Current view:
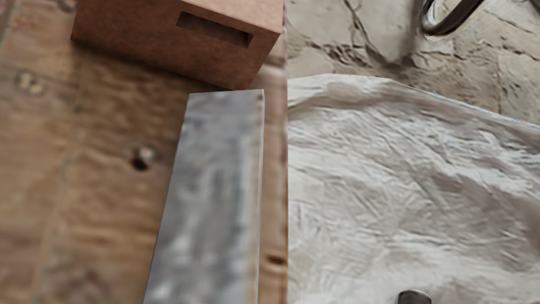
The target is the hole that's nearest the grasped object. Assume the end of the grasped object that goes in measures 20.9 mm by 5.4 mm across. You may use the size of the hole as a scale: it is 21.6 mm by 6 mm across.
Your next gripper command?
Swing the grasped object's rear end 10.4° away from the camera, pivoting on its leading end. Twist it 25.5° clockwise, as seen from its rear end. Move the grasped object 6.1 mm left and 4.9 mm towards the camera. Then slide it straight in.
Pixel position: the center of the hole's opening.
[215, 30]
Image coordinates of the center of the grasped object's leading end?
[228, 96]
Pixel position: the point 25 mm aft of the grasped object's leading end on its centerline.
[219, 160]
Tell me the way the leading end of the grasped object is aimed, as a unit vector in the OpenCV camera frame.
[0.05, -0.66, 0.75]
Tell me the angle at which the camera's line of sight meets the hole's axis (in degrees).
43.7
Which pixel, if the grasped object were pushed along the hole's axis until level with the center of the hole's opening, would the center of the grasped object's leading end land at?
[234, 45]
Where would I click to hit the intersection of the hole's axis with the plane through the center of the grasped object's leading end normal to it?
[207, 81]
